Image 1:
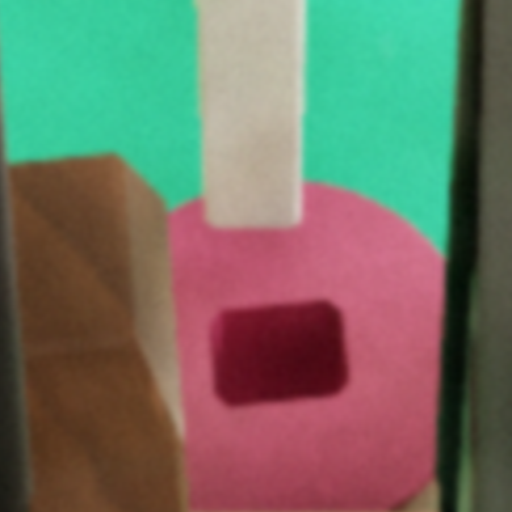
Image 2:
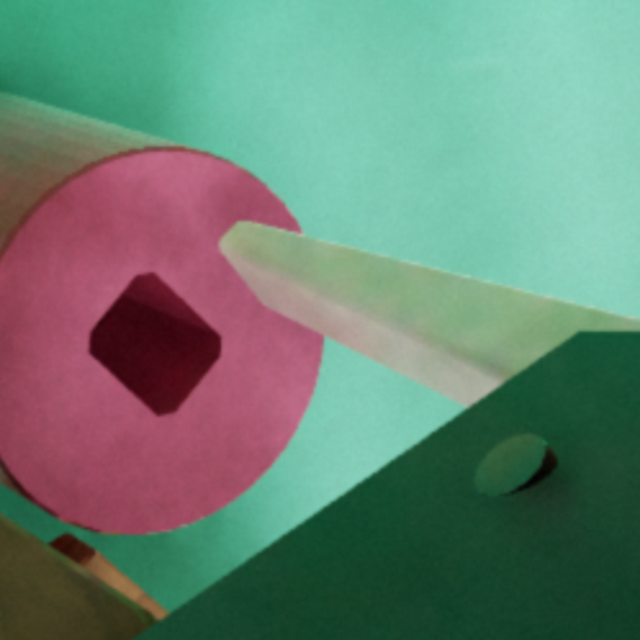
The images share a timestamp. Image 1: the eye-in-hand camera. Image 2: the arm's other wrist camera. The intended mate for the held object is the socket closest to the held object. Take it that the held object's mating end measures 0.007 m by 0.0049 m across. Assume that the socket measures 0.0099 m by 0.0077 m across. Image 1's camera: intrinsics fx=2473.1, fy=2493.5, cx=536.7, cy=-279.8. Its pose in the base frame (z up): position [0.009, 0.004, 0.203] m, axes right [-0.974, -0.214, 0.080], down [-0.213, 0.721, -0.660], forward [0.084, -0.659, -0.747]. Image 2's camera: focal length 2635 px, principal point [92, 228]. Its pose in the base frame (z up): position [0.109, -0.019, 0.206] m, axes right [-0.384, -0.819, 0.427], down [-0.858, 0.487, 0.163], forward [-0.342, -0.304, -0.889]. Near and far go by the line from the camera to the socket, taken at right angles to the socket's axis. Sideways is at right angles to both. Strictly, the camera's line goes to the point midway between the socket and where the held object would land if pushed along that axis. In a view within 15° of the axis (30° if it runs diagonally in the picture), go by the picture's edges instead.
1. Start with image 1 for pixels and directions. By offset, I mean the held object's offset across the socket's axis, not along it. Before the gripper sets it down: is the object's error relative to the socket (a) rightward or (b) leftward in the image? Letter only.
b
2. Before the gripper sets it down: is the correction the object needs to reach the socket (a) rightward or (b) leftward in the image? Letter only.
a
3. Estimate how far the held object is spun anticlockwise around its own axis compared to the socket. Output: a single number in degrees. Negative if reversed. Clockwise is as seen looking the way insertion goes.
-6.4
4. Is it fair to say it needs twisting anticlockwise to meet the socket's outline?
Yes
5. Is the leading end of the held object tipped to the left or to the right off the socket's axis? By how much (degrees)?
Left, 0.1°
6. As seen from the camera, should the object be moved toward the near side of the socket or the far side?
near
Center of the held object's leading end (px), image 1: [253, 213]
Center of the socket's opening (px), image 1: [278, 352]
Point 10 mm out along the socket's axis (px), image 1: [279, 285]
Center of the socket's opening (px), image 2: [155, 344]
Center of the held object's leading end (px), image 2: [251, 261]
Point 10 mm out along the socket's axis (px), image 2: [219, 373]
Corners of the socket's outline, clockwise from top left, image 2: [145, 263], [229, 344], [166, 424], [79, 344]
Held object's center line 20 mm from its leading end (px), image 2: [397, 315]
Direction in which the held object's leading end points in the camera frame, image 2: [-0.43, -0.16, 0.89]
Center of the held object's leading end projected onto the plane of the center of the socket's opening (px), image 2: [214, 248]
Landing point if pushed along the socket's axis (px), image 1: [253, 252]
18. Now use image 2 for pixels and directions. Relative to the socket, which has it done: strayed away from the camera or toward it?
away
